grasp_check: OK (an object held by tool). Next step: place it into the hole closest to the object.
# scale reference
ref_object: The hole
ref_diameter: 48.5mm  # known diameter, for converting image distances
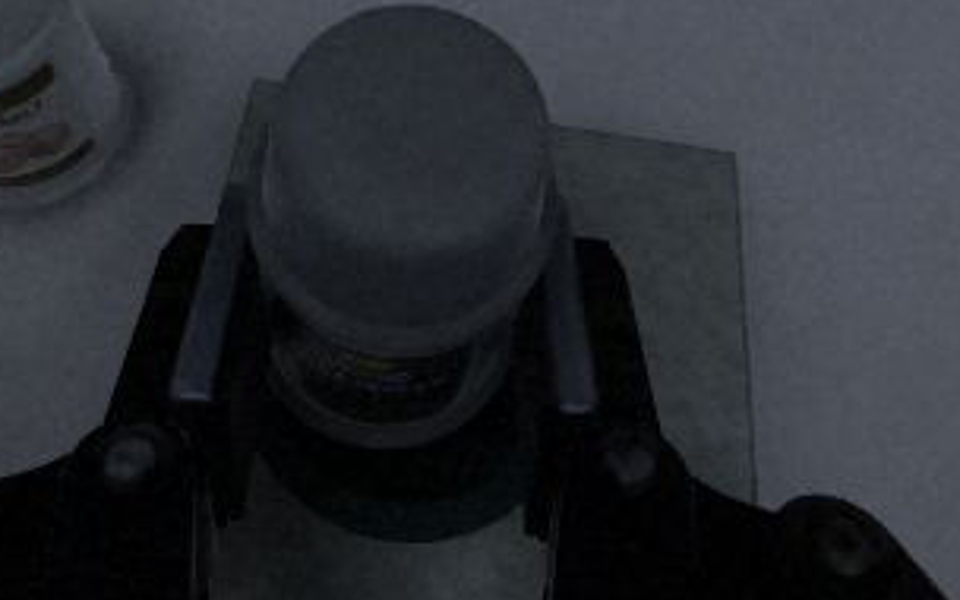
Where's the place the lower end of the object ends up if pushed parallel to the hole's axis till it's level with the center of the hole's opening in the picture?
(384, 309)
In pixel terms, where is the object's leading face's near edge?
(358, 447)
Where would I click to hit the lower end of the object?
(385, 300)
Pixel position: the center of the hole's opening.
(411, 338)
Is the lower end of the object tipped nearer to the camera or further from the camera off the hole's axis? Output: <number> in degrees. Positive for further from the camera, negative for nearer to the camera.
+1
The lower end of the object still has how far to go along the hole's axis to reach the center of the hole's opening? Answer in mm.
Can't tell exactly when looking along the axis: probably 0 to 16 mm. A side view would help.
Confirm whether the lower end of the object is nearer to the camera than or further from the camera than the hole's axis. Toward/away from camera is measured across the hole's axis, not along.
Further
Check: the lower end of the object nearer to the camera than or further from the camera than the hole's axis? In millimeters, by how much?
4 mm further
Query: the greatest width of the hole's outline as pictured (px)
303
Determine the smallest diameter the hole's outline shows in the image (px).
289
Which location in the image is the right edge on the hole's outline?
(555, 366)
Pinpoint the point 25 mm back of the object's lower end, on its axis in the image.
(393, 250)
